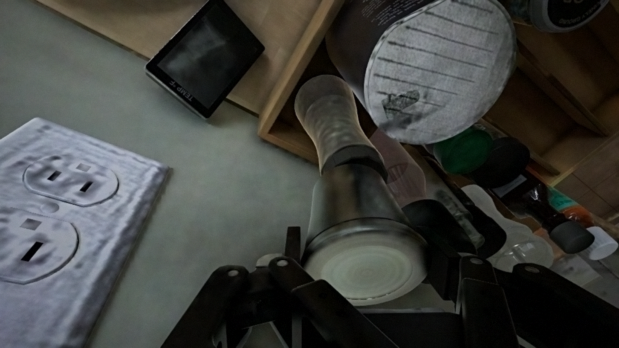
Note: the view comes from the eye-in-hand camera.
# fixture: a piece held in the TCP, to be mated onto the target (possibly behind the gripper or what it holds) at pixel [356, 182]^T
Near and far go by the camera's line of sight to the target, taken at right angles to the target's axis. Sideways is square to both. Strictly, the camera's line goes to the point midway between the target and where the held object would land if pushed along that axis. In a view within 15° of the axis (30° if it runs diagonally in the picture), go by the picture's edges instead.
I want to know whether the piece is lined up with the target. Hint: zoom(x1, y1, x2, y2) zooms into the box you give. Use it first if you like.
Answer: zoom(230, 70, 450, 290)
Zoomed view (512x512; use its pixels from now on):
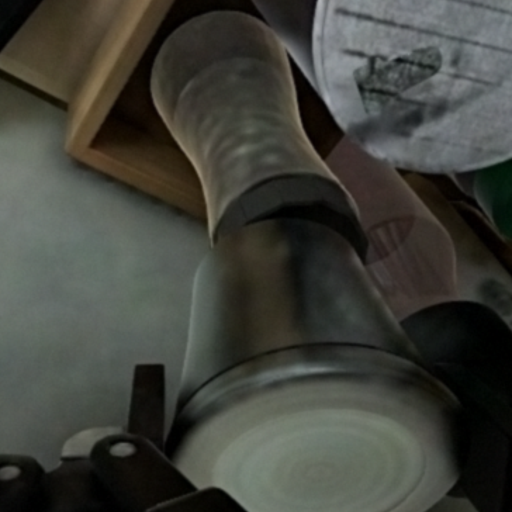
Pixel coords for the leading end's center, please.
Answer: (277, 286)
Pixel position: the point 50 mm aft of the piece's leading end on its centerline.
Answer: (308, 432)
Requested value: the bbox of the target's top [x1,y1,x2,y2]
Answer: [223, 199, 367, 317]
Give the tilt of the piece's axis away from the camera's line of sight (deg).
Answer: 42°
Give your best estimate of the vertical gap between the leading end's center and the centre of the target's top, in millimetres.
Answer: 8.4 mm
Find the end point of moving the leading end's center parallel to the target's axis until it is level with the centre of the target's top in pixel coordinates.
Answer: (270, 268)
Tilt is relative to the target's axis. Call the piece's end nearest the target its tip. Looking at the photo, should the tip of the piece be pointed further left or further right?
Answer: It should be pointed further left.
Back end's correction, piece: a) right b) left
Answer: a
